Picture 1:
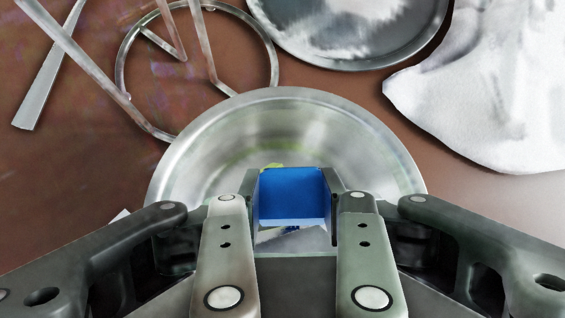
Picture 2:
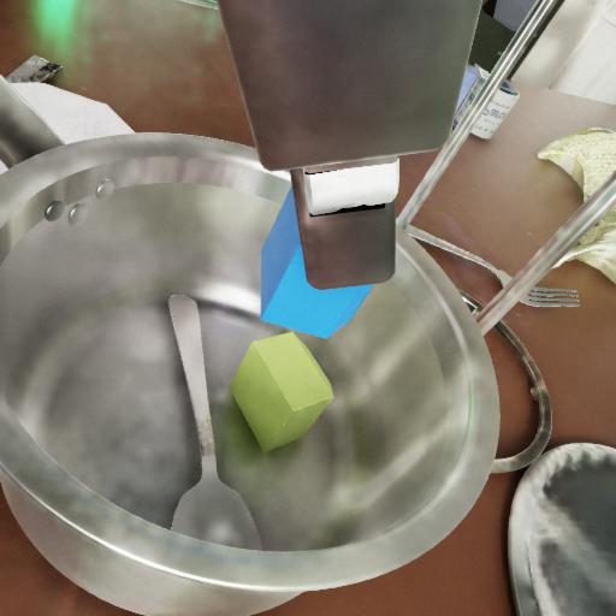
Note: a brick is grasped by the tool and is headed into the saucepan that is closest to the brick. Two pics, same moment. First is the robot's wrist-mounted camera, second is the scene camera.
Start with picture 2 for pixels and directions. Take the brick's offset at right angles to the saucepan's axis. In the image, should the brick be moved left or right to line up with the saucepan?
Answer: Left
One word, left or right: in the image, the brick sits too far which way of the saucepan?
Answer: right
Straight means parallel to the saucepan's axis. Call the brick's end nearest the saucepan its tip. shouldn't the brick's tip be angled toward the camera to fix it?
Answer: no
